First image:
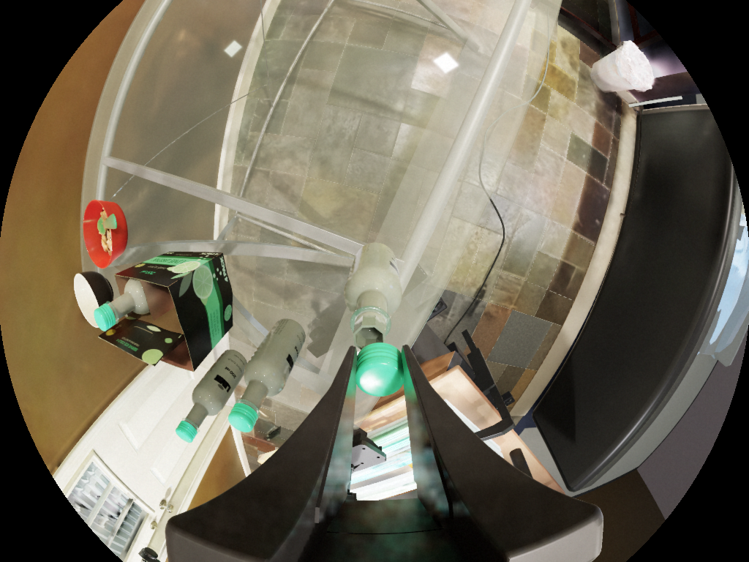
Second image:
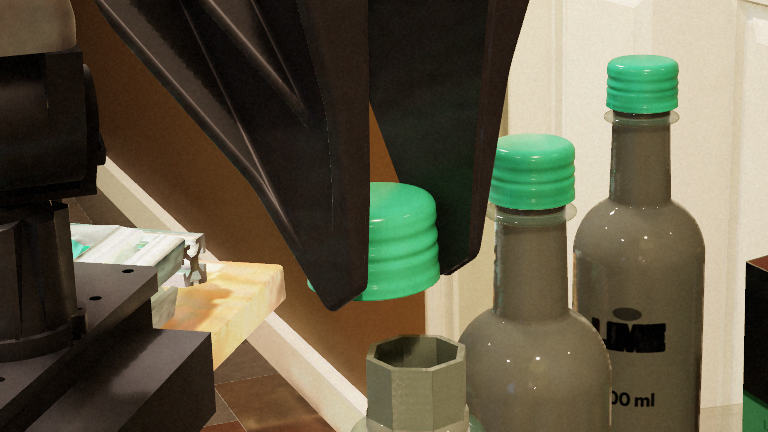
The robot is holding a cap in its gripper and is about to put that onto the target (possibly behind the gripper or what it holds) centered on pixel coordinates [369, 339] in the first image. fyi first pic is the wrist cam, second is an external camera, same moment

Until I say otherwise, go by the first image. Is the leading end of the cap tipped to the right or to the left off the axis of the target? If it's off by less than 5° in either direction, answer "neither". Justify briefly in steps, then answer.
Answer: Leading end at x=379, y=361
10 mm back along its center line: x=379, y=373
If it were straight, that would be at x=379, y=372
The difference has a component of 0.4 px to the right
At about 1.93 px/mm, that's 0.4 / 1.93 = 0.2 mm
Its rear end leans asin(0.2 / 10) = 1° that way, so its leading end points to the left
=> neither

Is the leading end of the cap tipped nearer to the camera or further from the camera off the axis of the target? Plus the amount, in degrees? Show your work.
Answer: If it were straight, the cap would be seen about 38° from end-on
It's seen about 39° from end-on
Its rear end leans 39 - 38 = 1° further from the camera, so its leading end points nearer to the camera
=> nearer, 1°

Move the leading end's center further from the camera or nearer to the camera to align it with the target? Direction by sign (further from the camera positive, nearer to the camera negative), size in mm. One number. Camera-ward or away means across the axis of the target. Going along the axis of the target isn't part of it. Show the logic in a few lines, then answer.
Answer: The first image: leading end at x=379, y=361, target at x=369, y=339
The second image: leading end at x=373, y=279, target at x=416, y=352
Let g be the gap along the axis, d the offset away from the first image's camera, and s the offset to the right in the first image
s ≈ 6.5 mm
In the first image it looks 11.8 mm out along the axis: 0.55 g + 0.83 d - 0.03 s = 11.8
In the second image it looks 14.1 mm out along the axis: 0.93 g + 0.31 d - 0.21 s = 14.1
Solving: g = 15.2 mm, d = 4.4 mm
=> -4.4
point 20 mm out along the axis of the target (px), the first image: x=367, y=359
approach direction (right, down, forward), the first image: [0.03, -0.35, 0.94]
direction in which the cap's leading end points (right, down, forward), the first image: [0.01, -0.37, 0.93]
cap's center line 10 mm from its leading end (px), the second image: x=371, y=230
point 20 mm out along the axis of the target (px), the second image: x=413, y=255
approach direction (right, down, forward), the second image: [0.03, 0.96, 0.29]
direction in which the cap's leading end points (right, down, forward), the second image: [0.05, 0.96, 0.28]
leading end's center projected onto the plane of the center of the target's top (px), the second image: x=376, y=352
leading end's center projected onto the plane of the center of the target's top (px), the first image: x=379, y=345
